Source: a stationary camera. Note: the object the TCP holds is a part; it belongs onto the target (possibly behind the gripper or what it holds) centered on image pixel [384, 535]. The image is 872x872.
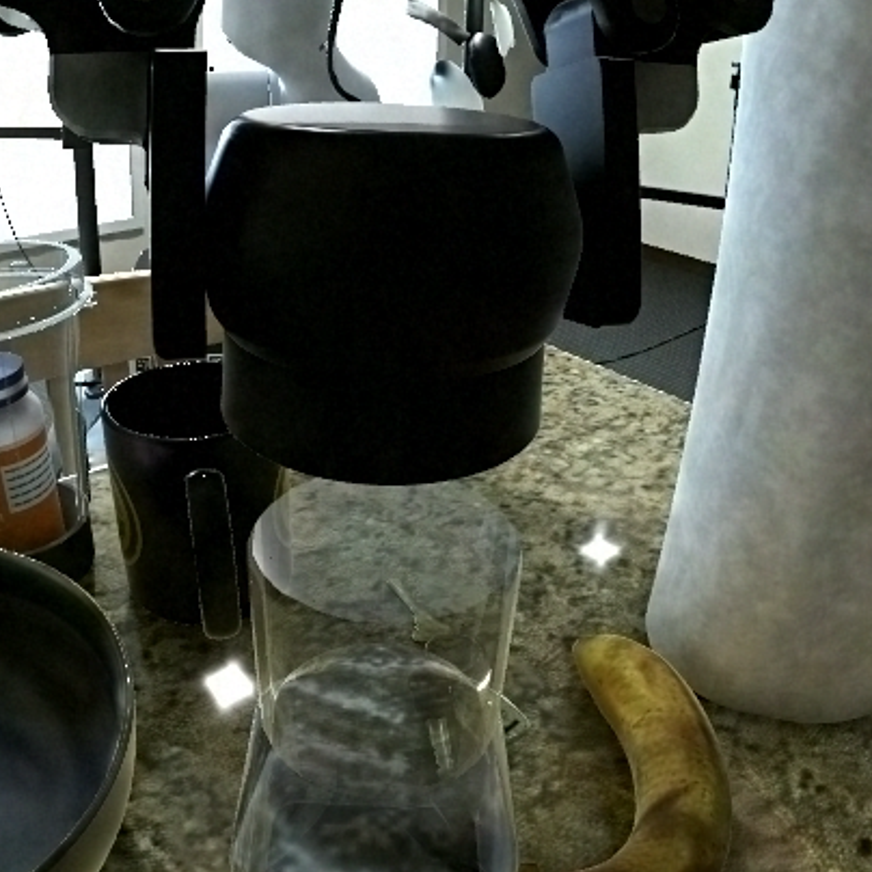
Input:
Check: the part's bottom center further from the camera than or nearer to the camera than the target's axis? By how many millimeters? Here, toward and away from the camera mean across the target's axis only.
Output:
3 mm further

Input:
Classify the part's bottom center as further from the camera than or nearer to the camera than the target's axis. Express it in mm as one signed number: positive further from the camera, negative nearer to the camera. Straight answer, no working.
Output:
3

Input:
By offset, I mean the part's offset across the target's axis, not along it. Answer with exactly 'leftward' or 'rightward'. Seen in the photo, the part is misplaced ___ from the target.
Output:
leftward

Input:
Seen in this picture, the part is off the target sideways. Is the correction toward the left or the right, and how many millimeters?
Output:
Toward the right, 1 mm
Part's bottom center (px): (381, 402)
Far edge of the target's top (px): (386, 468)
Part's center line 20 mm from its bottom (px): (386, 273)
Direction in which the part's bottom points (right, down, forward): [-0.04, 0.91, 0.40]
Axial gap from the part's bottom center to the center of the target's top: 22 mm
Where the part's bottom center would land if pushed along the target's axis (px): (377, 525)
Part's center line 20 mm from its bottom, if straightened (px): (384, 273)
